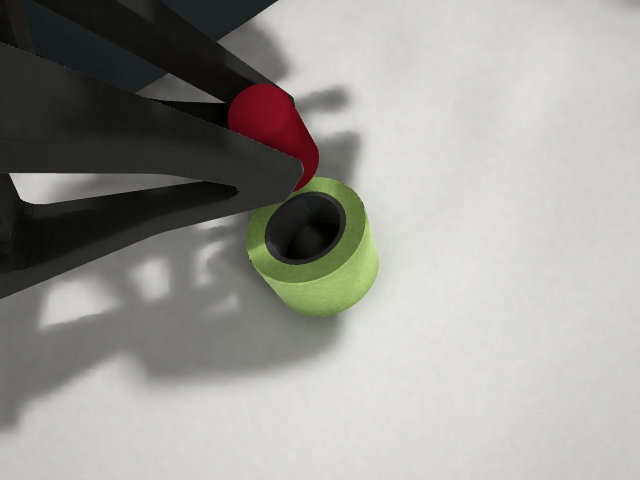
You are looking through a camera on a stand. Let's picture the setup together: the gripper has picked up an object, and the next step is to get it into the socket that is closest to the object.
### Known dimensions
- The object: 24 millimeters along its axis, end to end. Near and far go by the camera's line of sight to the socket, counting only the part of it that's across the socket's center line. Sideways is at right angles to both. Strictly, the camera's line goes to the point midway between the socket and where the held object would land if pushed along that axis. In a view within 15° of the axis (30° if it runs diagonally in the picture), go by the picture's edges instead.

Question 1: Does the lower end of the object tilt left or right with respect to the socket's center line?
Right
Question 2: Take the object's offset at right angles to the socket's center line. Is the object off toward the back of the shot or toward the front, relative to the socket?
Toward the back
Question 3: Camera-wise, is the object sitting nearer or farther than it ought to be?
farther
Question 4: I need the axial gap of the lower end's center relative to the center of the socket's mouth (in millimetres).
14.3
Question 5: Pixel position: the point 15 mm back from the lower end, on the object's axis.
(268,135)
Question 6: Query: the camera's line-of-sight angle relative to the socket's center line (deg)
37
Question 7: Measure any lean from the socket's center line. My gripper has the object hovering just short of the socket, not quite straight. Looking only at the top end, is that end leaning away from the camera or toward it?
Toward the camera.
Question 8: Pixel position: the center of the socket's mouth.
(303,226)
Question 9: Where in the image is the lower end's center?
(288,164)
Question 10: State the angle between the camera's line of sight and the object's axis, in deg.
33
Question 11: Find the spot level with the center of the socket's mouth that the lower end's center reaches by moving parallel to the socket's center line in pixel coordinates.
(303,195)
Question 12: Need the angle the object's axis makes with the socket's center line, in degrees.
14
